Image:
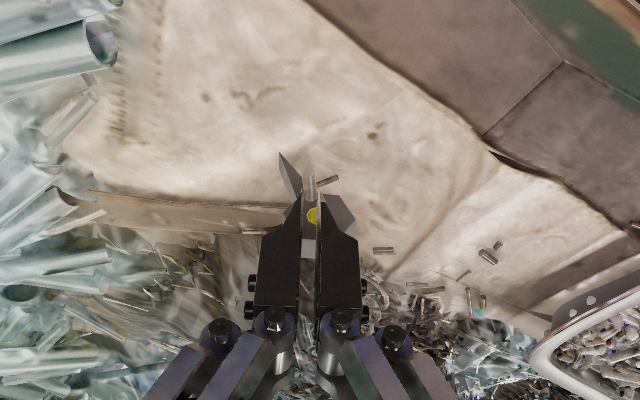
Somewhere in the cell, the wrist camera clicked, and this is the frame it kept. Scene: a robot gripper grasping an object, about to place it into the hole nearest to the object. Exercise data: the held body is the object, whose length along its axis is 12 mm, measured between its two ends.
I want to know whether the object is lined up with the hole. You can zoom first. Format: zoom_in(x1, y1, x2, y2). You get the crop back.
zoom_in(180, 130, 380, 330)
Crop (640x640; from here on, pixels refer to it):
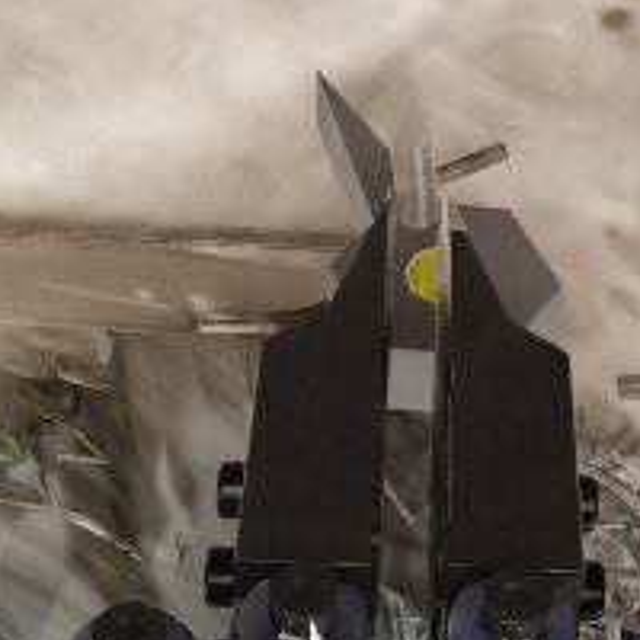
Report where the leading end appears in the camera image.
(419, 218)
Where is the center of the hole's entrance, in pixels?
(444, 275)
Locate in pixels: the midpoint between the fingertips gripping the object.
(418, 184)
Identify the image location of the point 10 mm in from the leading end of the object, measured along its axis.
(411, 148)
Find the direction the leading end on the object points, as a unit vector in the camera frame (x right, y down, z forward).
[0.08, 0.73, 0.67]
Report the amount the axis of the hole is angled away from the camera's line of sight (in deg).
42.5 deg
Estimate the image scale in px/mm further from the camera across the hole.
5.8
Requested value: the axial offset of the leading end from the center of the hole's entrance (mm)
27.8 mm
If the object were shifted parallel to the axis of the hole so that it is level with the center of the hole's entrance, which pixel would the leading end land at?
(415, 379)
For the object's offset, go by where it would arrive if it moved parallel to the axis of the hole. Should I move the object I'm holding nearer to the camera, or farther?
I should move it farther.
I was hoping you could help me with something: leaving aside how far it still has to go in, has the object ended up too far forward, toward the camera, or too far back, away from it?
forward
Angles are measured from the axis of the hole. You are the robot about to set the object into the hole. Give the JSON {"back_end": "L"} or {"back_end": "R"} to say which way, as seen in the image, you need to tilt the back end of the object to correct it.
{"back_end": "R"}
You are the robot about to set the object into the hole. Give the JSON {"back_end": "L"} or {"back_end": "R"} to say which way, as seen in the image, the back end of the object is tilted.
{"back_end": "L"}
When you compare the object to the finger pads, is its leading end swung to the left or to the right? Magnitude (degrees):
right, 8.4 deg
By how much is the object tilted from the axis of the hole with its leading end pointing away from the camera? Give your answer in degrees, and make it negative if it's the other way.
-3.2
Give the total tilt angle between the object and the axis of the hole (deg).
7.1 deg
